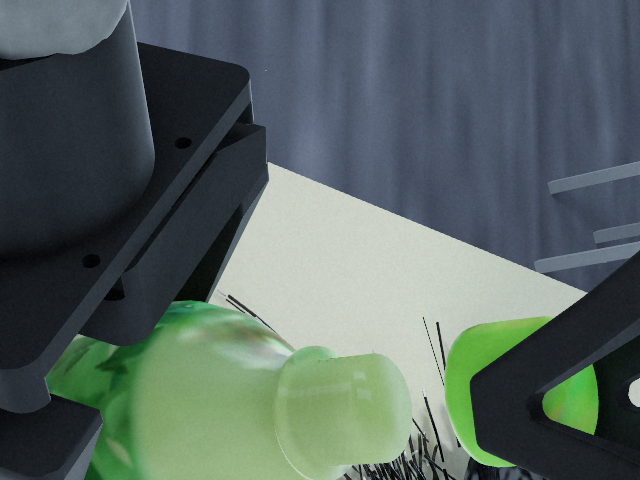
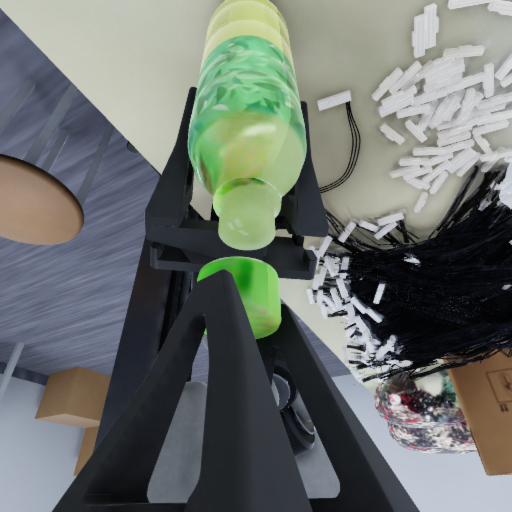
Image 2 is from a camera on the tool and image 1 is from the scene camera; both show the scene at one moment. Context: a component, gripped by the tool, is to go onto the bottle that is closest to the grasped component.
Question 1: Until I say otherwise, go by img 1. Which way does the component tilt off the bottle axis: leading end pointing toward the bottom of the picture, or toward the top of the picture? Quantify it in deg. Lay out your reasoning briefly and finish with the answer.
Leading end at (485, 395)
10 mm back along its center line: (526, 390)
If it were straight, that would be at (526, 391)
The difference has a component of 0.9 px toward the top of the picture
At about 4.89 px/mm, that's 0.9 / 4.89 = 0.2 mm
Its back end leans asin(0.2 / 10) = 1° that way, so its leading end points toward the bottom of the picture
Final answer: 1 degree down
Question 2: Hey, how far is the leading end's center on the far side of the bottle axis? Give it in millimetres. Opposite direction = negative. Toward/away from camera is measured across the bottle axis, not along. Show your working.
Img 1: leading end at (485, 395), bottle at (380, 407)
Img 2: leading end at (238, 278), bottle at (246, 233)
Let g be the gap along the axis, d the offset away from img 1's camera, and s the offset downward in img 1
s ≈ -0.2 mm
In img 1 it looks 22.4 mm out along the axis: 0.79 g + 0.61 d = 22.4
In img 2 it looks 17.0 mm out along the axis: 0.76 g - 0.49 d - 0.43 s = 17.0
Solving: g = 25.0 mm, d = 4.3 mm
Final answer: 4.3
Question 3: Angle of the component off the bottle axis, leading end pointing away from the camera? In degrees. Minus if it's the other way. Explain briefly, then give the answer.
If it were straight, the component would be seen about 57° from end-on
It's seen about 56° from end-on
Its back end leans 57 - 56 = 1° nearer to the camera, so its leading end points further from the camera
Final answer: 1
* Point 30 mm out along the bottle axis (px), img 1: (495, 395)
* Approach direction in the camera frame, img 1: [-0.76, 0.17, 0.63]
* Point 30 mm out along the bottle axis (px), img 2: (246, 295)
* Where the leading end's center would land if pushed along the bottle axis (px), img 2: (239, 228)
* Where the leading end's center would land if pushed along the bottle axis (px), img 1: (392, 405)
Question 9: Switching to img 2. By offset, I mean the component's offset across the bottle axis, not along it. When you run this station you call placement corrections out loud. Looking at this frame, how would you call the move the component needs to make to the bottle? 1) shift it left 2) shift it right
2
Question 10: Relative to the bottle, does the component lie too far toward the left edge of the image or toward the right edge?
It lies too far toward the left edge.
